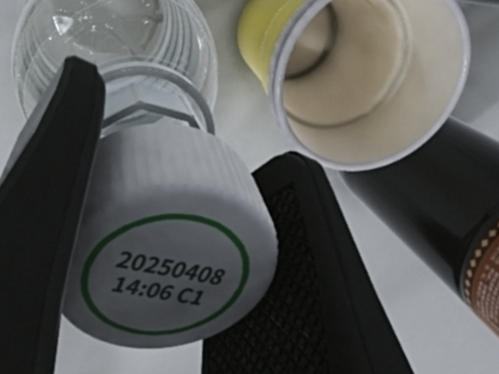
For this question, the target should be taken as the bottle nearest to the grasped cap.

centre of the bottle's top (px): (146, 171)
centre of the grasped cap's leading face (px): (153, 209)
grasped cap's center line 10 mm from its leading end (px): (162, 256)
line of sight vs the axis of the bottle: 27.2 degrees
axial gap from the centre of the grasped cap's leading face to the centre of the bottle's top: 13.3 mm
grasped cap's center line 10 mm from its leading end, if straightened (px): (164, 246)
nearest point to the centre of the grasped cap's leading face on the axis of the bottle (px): (157, 210)
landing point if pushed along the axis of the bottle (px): (142, 171)
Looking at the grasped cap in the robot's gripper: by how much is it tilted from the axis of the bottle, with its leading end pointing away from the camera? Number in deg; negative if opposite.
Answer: -8.5
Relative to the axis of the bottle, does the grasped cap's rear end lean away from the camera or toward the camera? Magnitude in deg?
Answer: 8.5 degrees away
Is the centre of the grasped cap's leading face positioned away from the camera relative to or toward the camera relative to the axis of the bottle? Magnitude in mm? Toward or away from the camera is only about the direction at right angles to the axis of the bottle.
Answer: 0.2 mm toward
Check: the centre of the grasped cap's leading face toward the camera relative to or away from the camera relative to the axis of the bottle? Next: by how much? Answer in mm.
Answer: 0.2 mm toward
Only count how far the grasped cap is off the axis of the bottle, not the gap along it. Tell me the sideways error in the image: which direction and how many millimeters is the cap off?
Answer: Left, 0.6 mm
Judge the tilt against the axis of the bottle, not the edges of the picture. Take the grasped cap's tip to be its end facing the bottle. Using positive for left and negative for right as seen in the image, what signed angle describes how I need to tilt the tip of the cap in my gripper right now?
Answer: 3.9°
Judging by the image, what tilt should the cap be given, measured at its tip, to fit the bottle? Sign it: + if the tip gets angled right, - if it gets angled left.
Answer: -3.9°
